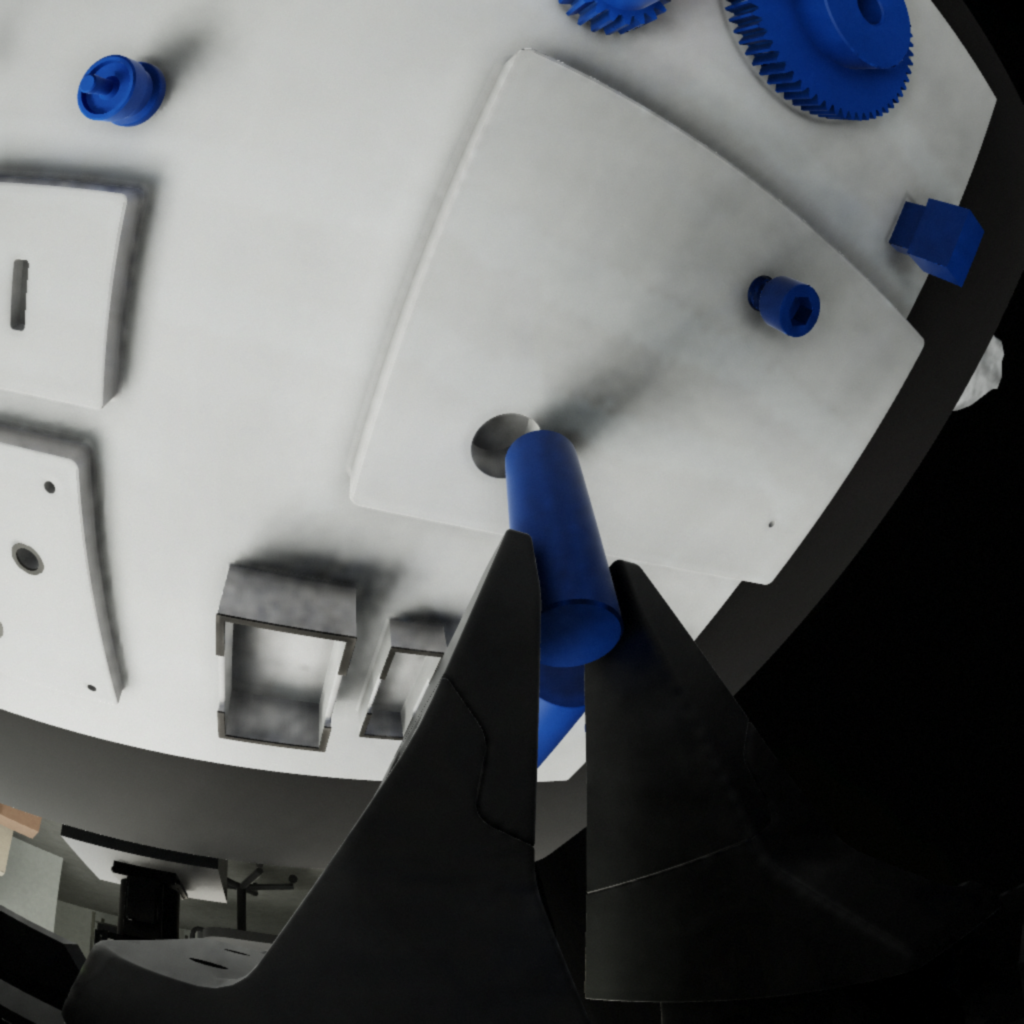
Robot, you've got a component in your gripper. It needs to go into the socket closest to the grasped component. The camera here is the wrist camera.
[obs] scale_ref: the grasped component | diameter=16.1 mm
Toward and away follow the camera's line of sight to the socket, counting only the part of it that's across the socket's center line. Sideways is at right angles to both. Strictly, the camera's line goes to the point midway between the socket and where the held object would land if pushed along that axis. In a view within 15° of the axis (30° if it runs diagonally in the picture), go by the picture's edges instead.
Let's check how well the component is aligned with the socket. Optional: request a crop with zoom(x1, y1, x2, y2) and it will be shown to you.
zoom(420, 290, 780, 650)
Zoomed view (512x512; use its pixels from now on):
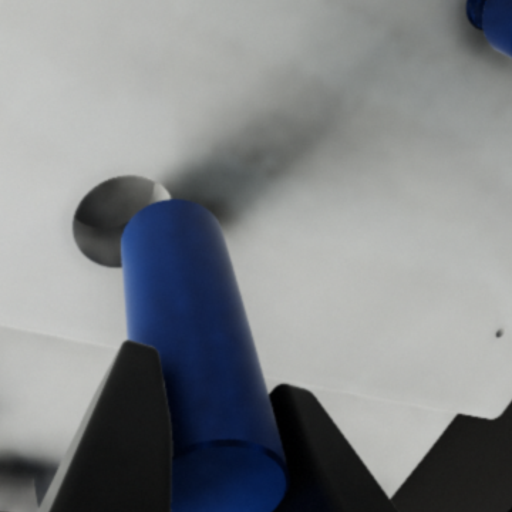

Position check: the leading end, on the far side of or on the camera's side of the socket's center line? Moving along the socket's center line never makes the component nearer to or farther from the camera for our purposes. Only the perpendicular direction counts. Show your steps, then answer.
Leading end at (172, 243), socket at (125, 223)
Gap along the axis ≈ 6.6 mm
Pushed straight in, it lands at (161, 222)
Its miss has a component of 15.5 px away from the camera
Scale that way ≈ 5.22 px/mm
Offset = 15.5 / 5.22 = 3.0 mm
Answer: Far side

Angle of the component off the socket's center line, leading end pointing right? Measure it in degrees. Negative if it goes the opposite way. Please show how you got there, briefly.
Leading end at (172, 243)
30 mm back along its center line: (194, 371)
If it were straight, that would be at (235, 363)
The difference has a component of 40.2 px left
At about 8.04 px/mm, that's 40.2 / 8.04 = 5.0 mm
Its tail end leans asin(5.0 / 30) = 10° that way, so its leading end points right
Answer: 10

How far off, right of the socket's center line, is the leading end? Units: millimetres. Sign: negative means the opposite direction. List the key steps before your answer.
Leading end at (172, 243), socket at (125, 223)
Gap along the axis ≈ 6.6 mm
Pushed straight in, it lands at (161, 222)
Its miss has a component of 32.8 px right
Scale that way ≈ 6.16 px/mm
Offset = 32.8 / 6.16 = 5.3 mm
Answer: 5.3
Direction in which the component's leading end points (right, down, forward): [-0.05, -0.61, 0.79]
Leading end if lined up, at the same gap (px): (134, 243)
